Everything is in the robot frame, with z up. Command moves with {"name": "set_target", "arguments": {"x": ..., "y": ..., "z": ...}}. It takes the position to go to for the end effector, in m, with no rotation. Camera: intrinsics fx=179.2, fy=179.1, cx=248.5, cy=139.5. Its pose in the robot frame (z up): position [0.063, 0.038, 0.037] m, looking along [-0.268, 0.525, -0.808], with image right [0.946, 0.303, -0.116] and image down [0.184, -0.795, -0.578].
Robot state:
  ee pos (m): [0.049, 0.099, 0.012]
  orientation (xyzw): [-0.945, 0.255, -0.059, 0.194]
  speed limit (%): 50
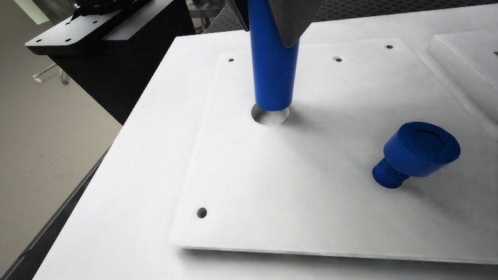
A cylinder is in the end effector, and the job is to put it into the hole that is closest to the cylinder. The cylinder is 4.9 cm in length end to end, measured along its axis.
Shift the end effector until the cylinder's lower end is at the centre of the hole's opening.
{"name": "set_target", "arguments": {"x": 0.048, "y": 0.098, "z": 0.006}}
